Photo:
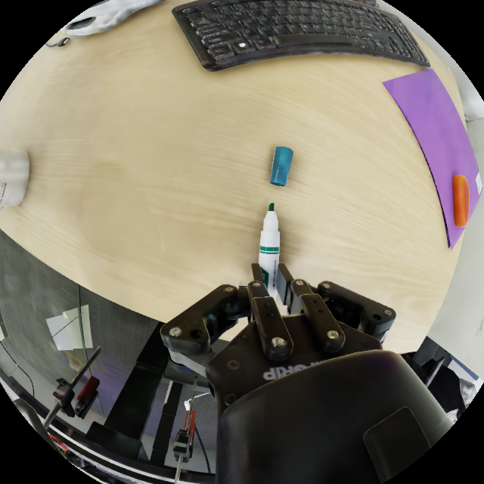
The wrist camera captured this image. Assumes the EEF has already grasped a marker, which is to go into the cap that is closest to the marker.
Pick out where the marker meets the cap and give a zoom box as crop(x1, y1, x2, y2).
crop(230, 160, 330, 260)
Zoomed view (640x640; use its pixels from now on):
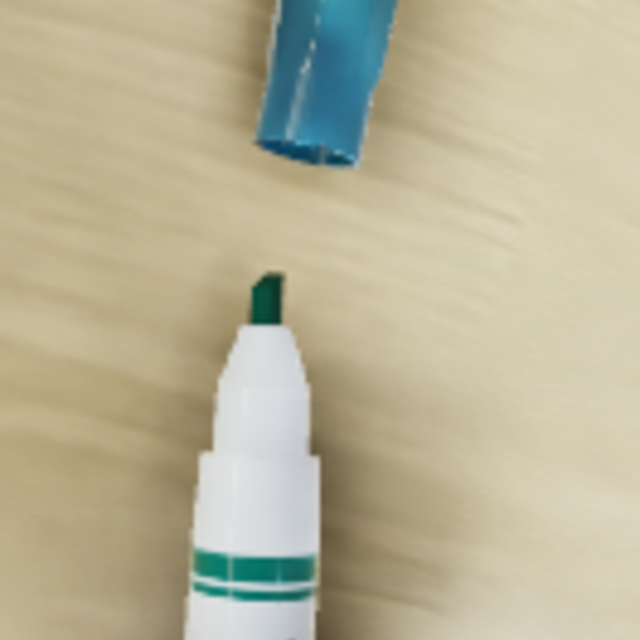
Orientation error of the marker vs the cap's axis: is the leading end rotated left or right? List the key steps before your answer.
Leading end at (270, 271)
30 mm back along its center line: (260, 495)
If it were straight, that would be at (223, 490)
The difference has a component of 37.2 px right
At about 7.45 px/mm, that's 37.2 / 7.45 = 5.0 mm
Its rear end leans asin(5.0 / 30) = 10° that way, so its leading end points left
Answer: left
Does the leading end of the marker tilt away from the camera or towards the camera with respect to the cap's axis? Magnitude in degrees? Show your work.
If it were straight, the marker would be seen about 85° from end-on
It's seen about 85° from end-on
Its rear end leans 85 - 85 = 0°
Answer: 0°
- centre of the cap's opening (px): (306, 154)
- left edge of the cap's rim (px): (259, 144)
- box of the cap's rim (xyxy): [259, 140, 353, 167]
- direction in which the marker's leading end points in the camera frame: [0.04, -0.99, -0.12]
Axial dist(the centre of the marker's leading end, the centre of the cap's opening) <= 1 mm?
no
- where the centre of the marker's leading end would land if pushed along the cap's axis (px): (295, 149)
